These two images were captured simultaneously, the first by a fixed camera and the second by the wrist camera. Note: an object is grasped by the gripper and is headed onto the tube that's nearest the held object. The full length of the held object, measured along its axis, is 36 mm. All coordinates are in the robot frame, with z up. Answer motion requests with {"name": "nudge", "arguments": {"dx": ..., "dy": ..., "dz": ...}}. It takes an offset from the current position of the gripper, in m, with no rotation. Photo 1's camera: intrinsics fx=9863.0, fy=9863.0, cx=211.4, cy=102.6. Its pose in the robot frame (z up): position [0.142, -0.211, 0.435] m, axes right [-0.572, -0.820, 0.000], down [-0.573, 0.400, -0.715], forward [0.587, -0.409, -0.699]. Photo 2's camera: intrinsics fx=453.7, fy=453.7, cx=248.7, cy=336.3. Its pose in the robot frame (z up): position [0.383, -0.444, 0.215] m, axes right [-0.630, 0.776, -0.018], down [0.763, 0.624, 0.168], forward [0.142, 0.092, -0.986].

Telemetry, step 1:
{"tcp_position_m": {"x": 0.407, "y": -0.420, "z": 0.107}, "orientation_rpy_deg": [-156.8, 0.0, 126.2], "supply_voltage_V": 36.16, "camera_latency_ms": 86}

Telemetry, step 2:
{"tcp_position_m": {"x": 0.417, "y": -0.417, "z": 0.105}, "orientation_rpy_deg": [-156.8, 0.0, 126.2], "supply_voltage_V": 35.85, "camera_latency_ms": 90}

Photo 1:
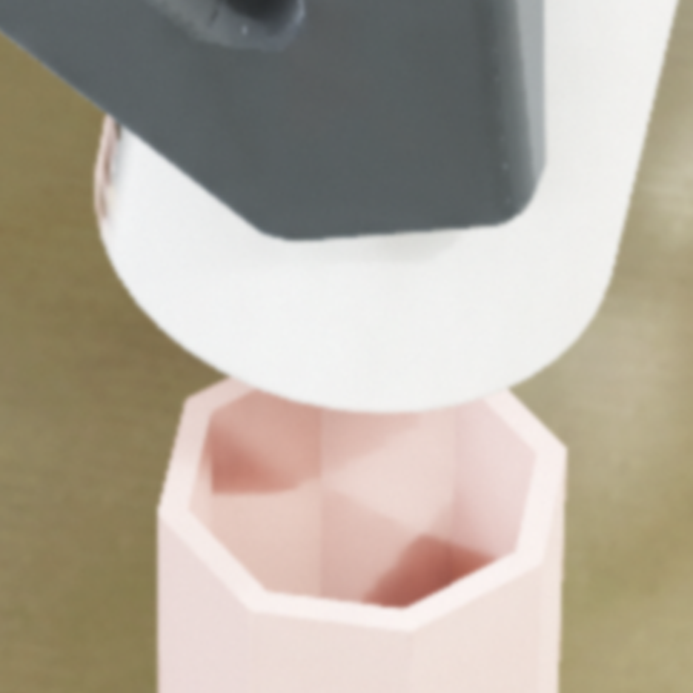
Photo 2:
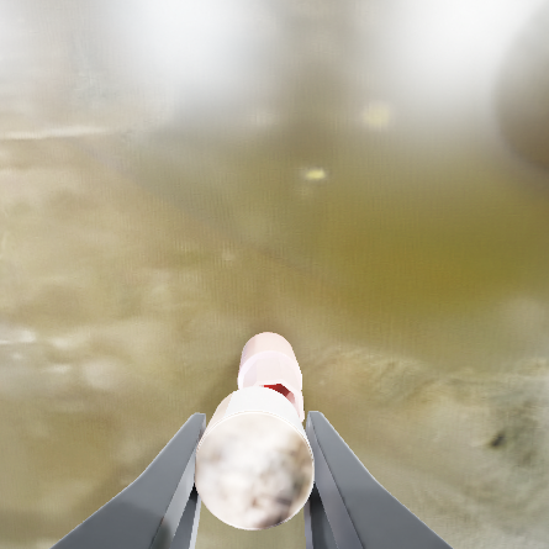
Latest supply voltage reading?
35.85 V

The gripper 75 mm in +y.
{"name": "nudge", "arguments": {"dx": 0.000, "dy": 0.075, "dz": 0.000}}
